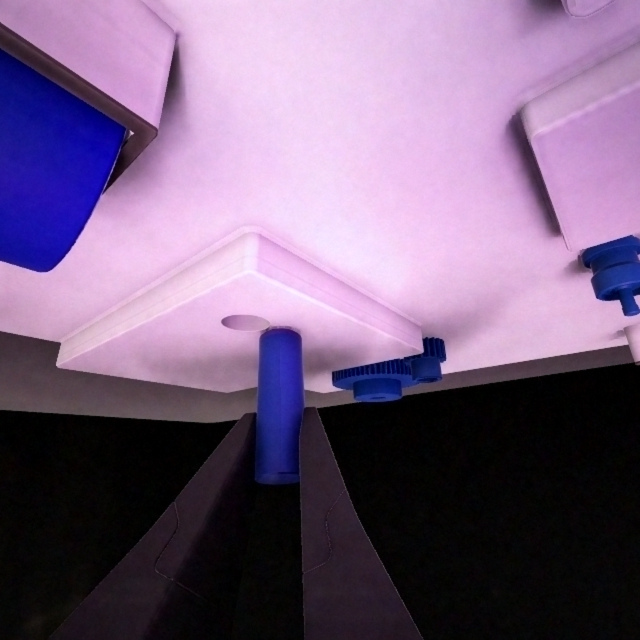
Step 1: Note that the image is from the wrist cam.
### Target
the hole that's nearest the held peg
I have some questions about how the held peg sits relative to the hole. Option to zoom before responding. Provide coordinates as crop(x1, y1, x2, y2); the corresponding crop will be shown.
crop(160, 280, 370, 490)
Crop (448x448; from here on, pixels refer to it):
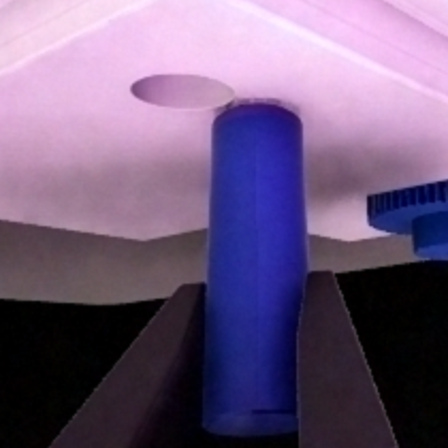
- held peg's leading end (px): (257, 126)
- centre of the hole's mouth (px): (183, 93)
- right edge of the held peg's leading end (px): (302, 126)
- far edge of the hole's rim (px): (184, 110)
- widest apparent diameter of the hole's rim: 103 px
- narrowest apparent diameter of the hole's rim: 35 px
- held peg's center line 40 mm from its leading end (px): (258, 357)
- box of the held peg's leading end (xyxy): [211, 101, 302, 148]
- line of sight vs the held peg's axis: 58.6°
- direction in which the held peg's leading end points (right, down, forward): [-0.07, -0.82, 0.56]
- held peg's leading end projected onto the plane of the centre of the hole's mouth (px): (257, 110)
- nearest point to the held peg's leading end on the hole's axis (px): (182, 109)

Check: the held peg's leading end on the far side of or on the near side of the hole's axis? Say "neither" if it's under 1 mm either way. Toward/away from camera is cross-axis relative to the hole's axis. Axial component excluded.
far side

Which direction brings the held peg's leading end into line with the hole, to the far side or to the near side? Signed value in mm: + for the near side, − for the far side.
7

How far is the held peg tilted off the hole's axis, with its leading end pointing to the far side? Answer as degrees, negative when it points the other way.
13.3
